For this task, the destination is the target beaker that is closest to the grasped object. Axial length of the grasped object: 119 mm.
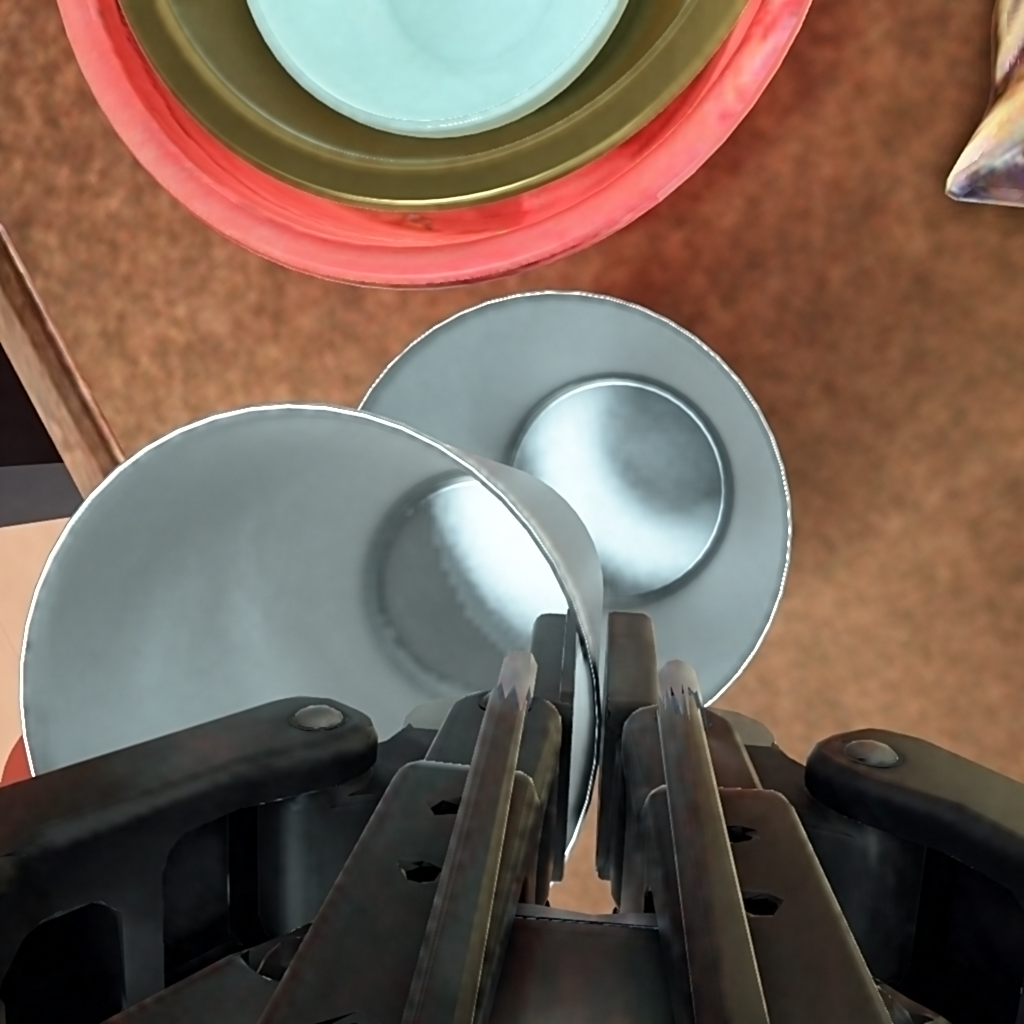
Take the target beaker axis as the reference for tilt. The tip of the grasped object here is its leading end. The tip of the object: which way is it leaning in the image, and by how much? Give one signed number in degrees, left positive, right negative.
2°

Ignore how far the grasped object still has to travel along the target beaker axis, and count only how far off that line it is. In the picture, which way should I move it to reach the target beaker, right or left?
right

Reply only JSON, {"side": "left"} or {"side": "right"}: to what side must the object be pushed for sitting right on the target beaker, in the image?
{"side": "right"}

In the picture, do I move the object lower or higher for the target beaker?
Move it higher in the picture.

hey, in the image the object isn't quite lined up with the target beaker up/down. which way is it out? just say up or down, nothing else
down
